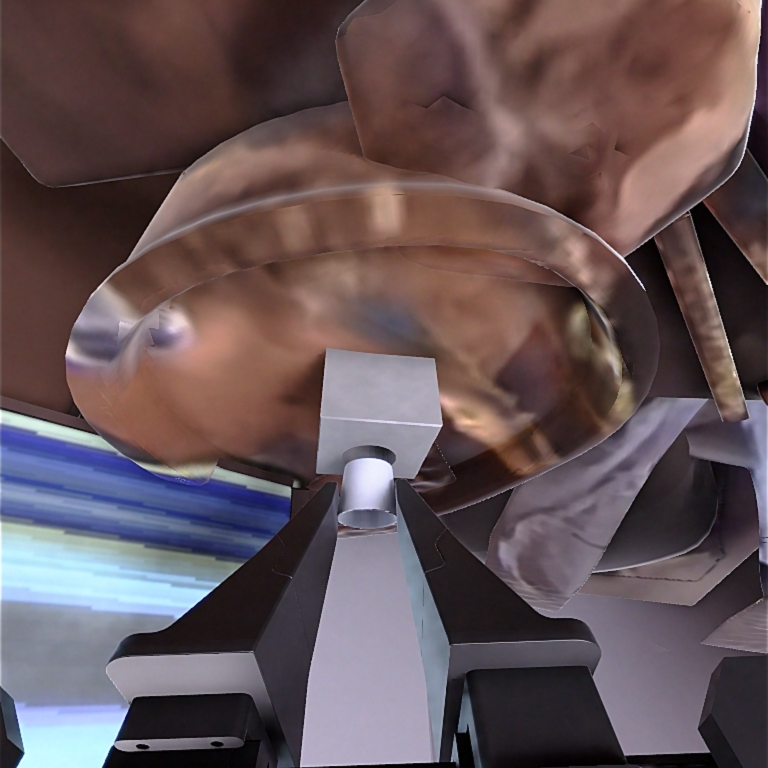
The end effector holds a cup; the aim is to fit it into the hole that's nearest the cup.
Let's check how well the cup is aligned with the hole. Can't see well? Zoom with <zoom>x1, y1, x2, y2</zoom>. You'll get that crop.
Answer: <zoom>290, 430, 420, 560</zoom>
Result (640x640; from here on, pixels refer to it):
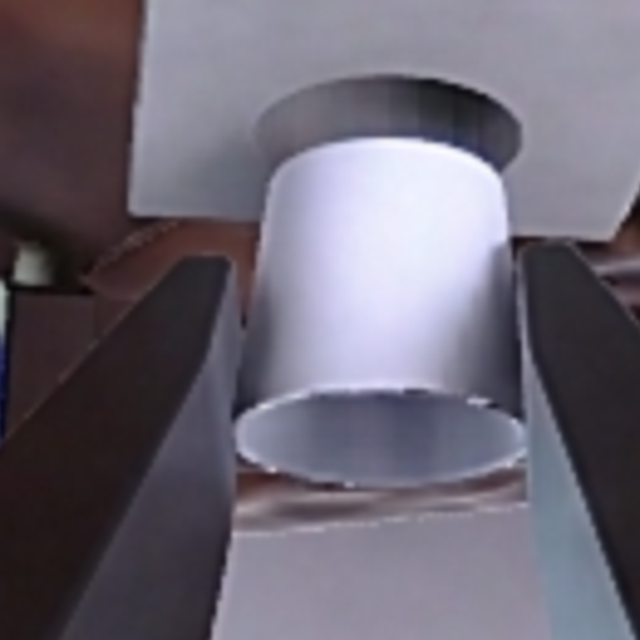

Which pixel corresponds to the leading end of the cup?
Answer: (386, 187)

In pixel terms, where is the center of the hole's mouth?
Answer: (387, 141)

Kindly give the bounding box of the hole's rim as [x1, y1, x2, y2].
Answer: [250, 74, 523, 200]

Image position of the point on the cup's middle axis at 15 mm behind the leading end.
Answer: (382, 378)

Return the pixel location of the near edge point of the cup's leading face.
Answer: (387, 134)

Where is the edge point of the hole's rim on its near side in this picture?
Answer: (388, 74)

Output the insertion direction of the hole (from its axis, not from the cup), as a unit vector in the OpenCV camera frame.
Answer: [-0.02, -0.80, 0.61]

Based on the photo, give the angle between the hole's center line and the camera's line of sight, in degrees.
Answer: 63.1°

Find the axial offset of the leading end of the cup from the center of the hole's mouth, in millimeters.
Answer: 6.1 mm

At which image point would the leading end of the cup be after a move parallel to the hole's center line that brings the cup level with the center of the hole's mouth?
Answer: (387, 116)

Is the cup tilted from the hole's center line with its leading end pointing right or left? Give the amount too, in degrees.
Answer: Right, 0.8°

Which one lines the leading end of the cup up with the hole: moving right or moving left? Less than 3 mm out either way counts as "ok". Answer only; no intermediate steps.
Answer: ok

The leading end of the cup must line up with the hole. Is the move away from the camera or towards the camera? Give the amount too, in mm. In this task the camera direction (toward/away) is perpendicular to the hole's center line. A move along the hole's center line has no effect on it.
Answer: Away, 4.2 mm
